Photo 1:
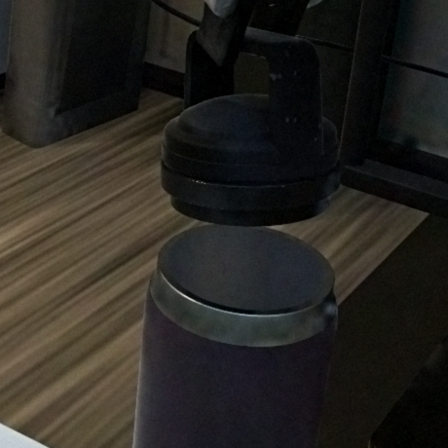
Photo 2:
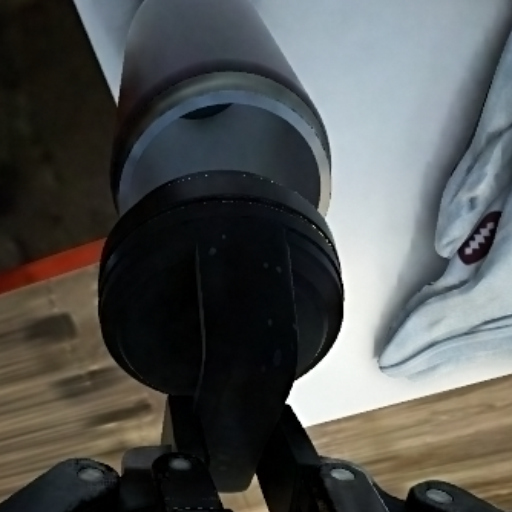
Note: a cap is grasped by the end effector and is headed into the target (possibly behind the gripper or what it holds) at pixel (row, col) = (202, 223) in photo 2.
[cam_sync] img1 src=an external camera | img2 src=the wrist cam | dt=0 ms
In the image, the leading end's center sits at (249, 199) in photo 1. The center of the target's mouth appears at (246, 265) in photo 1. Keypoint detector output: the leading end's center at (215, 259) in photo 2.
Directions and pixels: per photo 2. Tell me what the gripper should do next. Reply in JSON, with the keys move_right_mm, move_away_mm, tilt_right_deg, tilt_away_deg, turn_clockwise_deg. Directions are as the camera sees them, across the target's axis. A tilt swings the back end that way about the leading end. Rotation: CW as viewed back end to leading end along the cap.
{"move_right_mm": 6.3, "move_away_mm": -6.3, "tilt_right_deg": 3, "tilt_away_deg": -10, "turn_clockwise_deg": 0}

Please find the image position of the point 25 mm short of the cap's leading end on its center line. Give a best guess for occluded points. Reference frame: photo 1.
(249, 144)

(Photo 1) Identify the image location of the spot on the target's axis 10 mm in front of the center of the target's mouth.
(248, 245)

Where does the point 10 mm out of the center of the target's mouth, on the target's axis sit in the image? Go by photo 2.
(226, 214)

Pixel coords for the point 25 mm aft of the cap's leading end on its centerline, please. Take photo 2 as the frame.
(219, 312)

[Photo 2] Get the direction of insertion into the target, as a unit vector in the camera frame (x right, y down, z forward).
[0.00, -0.65, 0.76]

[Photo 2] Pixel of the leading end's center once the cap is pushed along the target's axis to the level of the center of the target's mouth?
(209, 221)

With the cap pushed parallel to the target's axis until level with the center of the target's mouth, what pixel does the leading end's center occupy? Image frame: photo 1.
(243, 255)

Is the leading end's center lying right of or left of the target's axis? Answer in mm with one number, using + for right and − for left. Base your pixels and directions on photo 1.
-1.9

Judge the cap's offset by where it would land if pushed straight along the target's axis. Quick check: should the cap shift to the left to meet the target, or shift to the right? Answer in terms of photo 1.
It should shift to the right.
